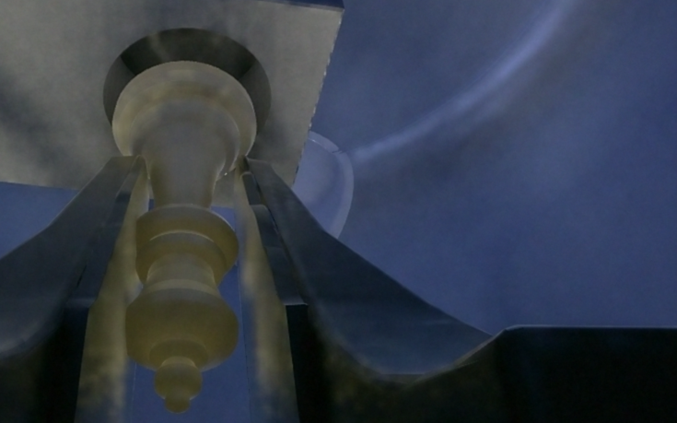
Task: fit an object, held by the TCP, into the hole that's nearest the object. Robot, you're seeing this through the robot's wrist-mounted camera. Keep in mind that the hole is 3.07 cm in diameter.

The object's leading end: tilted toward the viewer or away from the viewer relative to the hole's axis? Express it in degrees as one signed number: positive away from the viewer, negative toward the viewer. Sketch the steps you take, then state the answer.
If it were straight, the object would be seen about 37° from end-on
It's seen about 37° from end-on
Its tail end leans 37 - 37 = 0°
=> 0
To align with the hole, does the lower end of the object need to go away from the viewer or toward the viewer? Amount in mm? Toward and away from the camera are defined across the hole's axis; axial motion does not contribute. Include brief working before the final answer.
Leading end at (184, 118), hole at (187, 100)
Gap along the axis ≈ 1.0 mm
Pushed straight in, it lands at (184, 115)
Its miss has a component of 14.7 px away from the viewer
Scale that way ≈ 4.42 px/mm
Offset = 14.7 / 4.42 = 3.3 mm
=> 3.3 mm toward
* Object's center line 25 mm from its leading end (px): (182, 212)
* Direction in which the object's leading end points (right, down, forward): [-0.01, -0.62, 0.79]
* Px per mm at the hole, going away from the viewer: 4.5
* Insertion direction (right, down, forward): [0.00, -0.60, 0.80]
